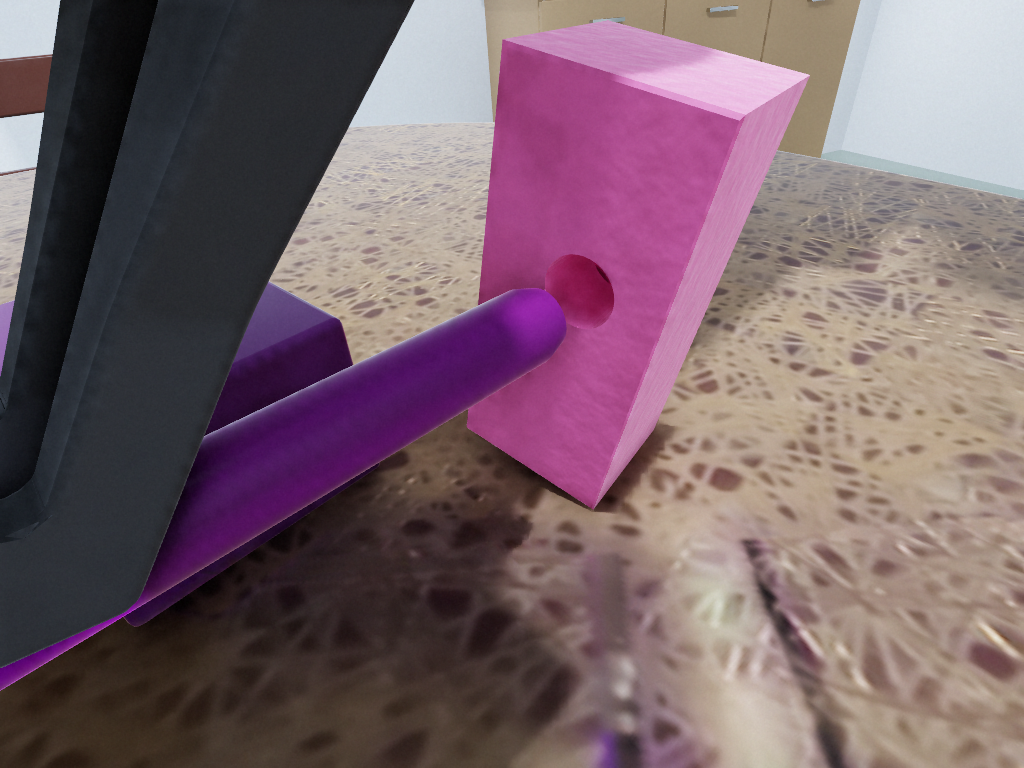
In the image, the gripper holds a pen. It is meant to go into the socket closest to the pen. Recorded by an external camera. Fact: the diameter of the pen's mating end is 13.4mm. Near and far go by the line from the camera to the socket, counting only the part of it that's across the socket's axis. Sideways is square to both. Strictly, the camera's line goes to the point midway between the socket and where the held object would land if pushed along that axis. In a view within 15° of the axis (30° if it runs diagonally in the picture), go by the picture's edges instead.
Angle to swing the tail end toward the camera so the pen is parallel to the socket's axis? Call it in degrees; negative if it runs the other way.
7
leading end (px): [542, 318]
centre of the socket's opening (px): [578, 293]
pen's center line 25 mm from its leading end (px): [425, 381]
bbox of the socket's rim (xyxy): [544, 254, 614, 329]
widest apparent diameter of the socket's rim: 80 px
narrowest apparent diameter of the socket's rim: 63 px
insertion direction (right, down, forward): [0.59, -0.50, 0.63]
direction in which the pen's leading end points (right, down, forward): [0.72, -0.43, 0.54]
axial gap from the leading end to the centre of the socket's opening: 11.4 mm
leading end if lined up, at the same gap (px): [544, 319]
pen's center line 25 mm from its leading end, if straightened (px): [445, 394]
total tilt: 10 deg
